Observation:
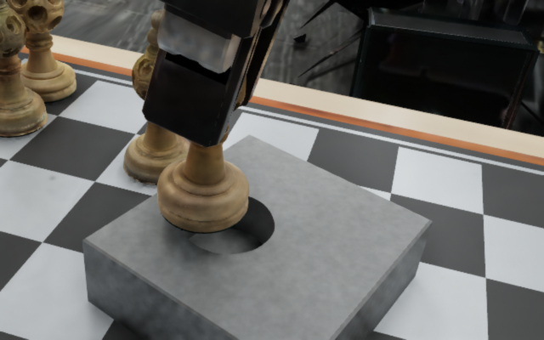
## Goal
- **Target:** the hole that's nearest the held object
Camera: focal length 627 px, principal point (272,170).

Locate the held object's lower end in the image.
(202,204)

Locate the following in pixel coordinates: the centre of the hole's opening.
(226,220)

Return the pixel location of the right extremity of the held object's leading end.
(247,207)

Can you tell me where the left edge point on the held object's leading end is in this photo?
(156,201)

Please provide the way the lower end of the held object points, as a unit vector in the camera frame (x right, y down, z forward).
[-0.11, 0.82, 0.56]

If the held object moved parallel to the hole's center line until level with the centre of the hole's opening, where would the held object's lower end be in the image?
(201,224)

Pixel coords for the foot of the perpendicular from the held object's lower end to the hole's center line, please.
(228,201)

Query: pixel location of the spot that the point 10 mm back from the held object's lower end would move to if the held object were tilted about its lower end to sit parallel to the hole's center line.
(203,179)

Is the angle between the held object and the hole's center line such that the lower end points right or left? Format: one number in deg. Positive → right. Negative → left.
-0.6

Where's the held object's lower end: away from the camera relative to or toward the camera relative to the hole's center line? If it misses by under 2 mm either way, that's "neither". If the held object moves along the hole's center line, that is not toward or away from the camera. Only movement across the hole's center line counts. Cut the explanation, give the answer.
Toward
